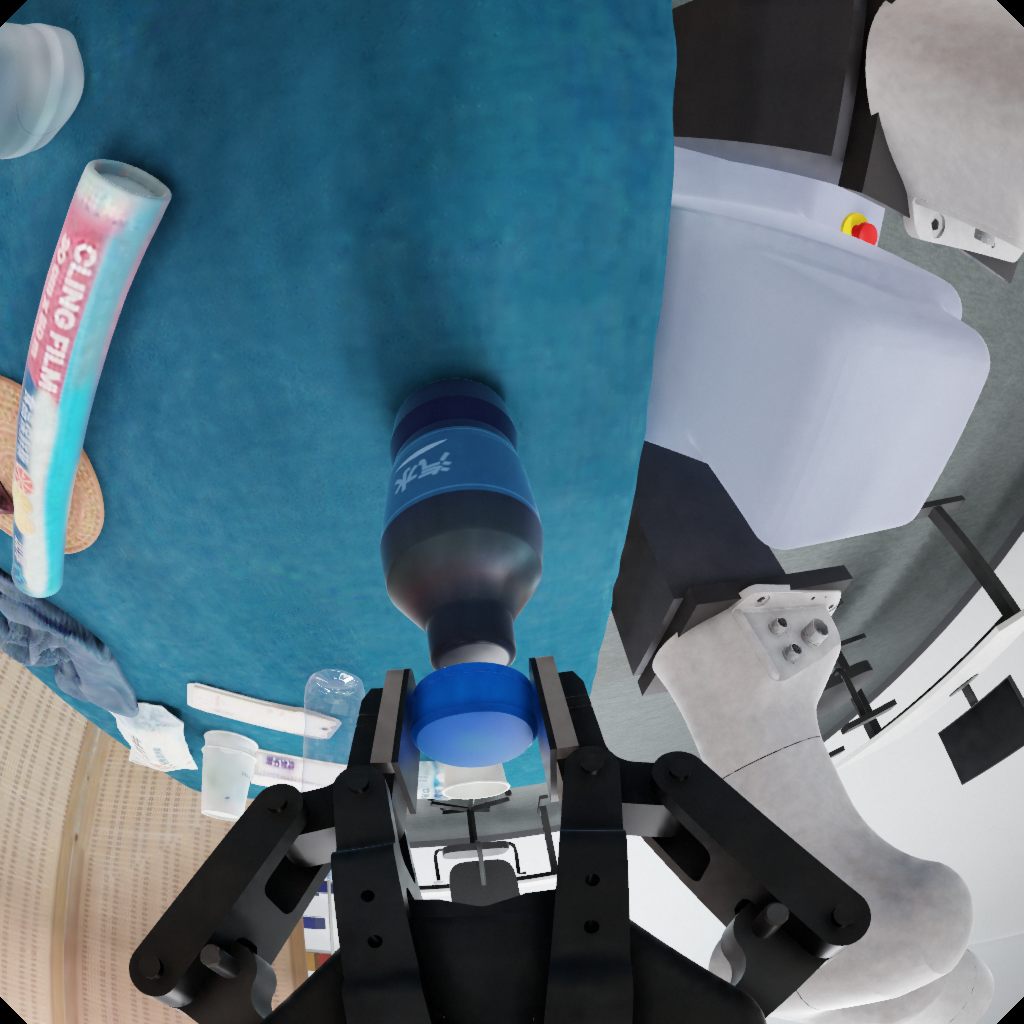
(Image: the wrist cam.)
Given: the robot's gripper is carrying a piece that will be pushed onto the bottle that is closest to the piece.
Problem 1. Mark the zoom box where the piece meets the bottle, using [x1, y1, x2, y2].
[360, 580, 590, 810]
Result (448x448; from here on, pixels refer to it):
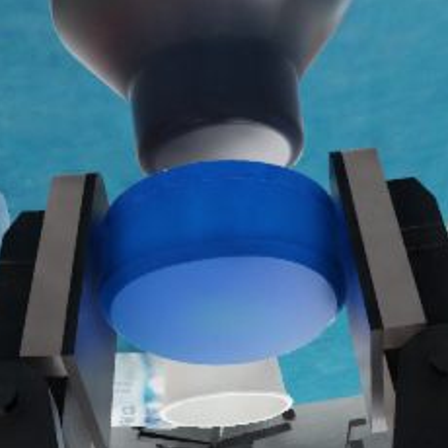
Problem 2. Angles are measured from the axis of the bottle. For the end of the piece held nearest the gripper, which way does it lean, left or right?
left
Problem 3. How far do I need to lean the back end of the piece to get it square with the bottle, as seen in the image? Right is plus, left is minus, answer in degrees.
2°
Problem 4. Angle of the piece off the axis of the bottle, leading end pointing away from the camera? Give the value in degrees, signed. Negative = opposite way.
+11
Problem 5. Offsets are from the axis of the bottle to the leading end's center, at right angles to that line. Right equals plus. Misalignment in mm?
-1.5 mm
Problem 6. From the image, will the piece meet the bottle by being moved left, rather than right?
No
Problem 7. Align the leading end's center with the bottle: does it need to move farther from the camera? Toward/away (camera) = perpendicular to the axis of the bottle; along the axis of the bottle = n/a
Yes
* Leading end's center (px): [220, 230]
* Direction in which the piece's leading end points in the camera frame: [-0.11, -0.52, 0.85]
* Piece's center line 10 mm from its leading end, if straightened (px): [228, 292]
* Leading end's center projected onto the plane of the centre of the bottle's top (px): [209, 135]
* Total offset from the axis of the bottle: 8.7 mm
